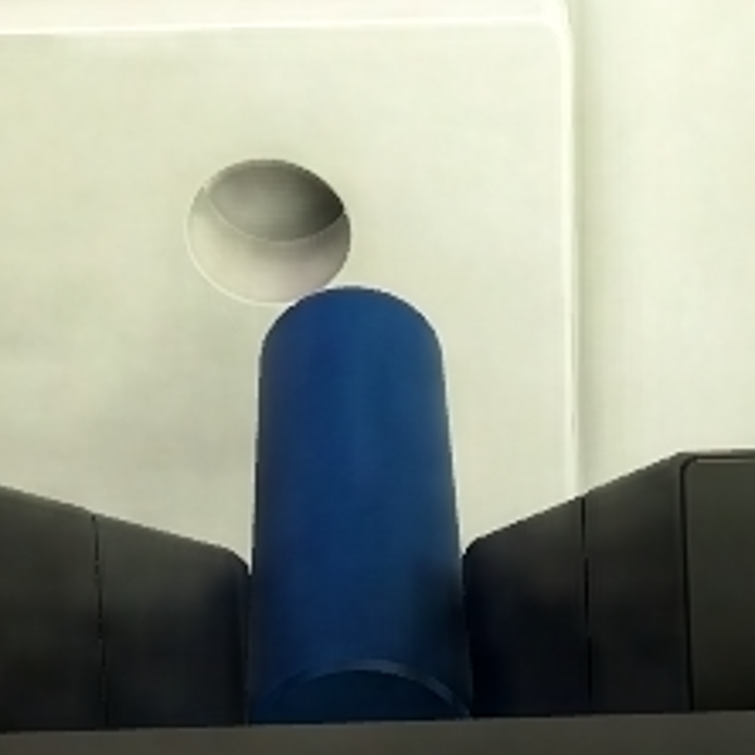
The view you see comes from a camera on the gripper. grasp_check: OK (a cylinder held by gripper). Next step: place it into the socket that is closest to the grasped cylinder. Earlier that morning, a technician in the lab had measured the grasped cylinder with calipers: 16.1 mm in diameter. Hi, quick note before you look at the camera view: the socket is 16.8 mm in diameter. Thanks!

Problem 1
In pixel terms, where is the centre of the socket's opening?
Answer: (268, 233)

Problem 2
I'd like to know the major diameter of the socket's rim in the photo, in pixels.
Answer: 161 px

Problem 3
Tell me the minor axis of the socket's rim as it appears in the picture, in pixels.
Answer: 142 px

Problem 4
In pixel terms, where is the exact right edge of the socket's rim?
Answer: (349, 245)

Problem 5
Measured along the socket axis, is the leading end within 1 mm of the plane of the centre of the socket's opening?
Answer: No

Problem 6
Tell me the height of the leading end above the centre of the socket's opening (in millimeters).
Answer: 33 mm

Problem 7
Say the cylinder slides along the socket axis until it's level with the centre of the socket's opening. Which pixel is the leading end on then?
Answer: (368, 186)

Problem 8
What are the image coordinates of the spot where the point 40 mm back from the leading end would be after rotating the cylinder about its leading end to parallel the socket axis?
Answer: (322, 659)

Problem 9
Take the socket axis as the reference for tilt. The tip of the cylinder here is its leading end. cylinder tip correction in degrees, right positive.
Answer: 3.9

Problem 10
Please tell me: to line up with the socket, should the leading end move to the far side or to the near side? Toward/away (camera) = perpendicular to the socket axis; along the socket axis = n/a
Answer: Far side

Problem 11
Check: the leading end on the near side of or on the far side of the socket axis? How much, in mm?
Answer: Near side, 7 mm

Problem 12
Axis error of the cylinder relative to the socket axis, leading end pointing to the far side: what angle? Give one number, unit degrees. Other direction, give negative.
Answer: -0.5

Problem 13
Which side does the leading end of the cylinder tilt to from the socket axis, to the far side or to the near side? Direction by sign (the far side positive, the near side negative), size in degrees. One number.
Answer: -0.5

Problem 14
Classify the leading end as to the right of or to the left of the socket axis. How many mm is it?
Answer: Right, 9 mm

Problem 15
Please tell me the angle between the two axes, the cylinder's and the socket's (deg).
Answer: 3.9 degrees

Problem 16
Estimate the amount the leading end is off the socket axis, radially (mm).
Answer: 12 mm
